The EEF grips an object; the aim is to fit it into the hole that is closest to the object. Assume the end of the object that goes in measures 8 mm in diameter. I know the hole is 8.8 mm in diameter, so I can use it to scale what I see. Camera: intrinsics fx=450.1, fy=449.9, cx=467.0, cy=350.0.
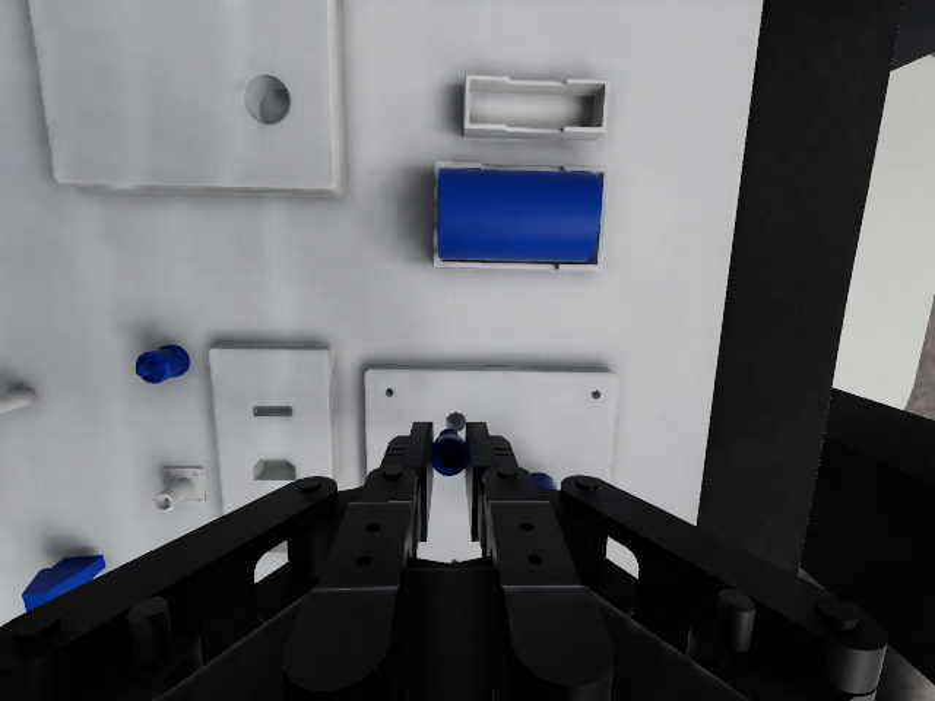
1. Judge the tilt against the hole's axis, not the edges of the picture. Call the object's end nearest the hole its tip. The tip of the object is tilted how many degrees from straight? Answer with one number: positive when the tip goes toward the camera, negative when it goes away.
-9.8°
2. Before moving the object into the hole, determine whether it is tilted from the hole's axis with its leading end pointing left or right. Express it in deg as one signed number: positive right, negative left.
-1.4
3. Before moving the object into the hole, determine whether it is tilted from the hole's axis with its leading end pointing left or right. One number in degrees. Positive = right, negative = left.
-1.4
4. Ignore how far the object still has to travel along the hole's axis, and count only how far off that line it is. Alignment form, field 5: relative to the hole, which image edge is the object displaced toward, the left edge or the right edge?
Left edge
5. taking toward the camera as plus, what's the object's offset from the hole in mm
+1.6 mm
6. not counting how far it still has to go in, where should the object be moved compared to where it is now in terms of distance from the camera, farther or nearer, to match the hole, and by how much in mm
farther, 1.6 mm
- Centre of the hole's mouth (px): (455, 422)
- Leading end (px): (448, 438)
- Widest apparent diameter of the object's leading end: 21 px
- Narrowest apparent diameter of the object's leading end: 20 px
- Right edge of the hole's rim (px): (465, 422)
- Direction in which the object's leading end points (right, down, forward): [-0.05, -0.02, 1.00]
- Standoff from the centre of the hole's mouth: 22.9 mm
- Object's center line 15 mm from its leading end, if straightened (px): (448, 454)
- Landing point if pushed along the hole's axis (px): (449, 418)
